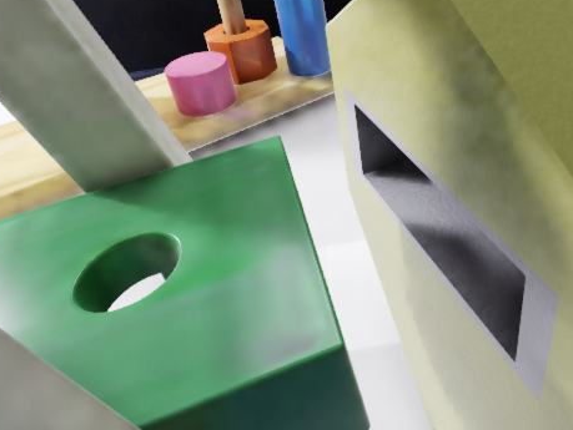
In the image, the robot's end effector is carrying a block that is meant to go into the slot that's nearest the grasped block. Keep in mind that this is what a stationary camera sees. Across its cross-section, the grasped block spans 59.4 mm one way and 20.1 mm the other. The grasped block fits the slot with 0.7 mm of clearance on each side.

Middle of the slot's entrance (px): (420, 209)
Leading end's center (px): (316, 250)
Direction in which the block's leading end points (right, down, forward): [0.94, -0.30, 0.20]
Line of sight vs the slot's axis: 69.0 degrees
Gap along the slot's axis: 2.24 cm
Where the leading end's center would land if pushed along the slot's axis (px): (419, 208)

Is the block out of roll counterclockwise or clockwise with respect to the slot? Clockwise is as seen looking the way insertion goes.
Counterclockwise

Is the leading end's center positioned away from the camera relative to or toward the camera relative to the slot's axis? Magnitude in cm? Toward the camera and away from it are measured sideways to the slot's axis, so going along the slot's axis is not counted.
0.01 cm away

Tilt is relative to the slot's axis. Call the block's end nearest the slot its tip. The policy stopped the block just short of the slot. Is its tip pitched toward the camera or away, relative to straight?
Its tip is pitched toward the camera.

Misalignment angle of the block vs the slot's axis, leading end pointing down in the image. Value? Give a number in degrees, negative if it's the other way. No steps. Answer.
2.7

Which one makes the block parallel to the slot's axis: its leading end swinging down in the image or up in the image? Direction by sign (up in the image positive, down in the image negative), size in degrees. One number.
2.7
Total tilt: 9.0 degrees
